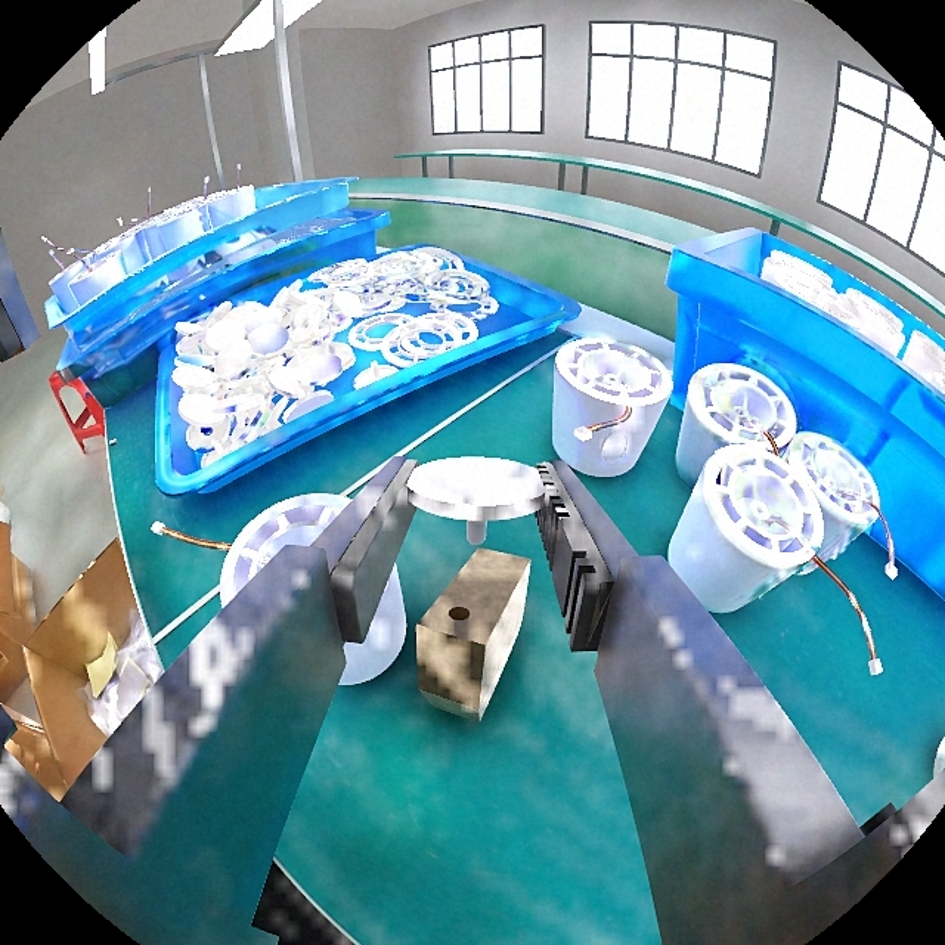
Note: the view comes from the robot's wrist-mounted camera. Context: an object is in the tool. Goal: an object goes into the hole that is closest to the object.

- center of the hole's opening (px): [459, 613]
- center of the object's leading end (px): [475, 541]
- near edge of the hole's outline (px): [458, 620]
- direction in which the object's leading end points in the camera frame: [-0.02, 0.95, 0.30]
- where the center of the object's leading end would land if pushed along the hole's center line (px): [471, 614]
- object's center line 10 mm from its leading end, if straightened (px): [478, 503]
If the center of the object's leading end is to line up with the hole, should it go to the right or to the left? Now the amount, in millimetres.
3.2 mm left
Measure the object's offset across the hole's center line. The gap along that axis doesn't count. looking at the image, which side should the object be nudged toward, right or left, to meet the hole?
left
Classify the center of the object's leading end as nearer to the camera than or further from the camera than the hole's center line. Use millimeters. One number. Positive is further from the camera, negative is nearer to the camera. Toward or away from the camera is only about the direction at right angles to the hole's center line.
-0.3
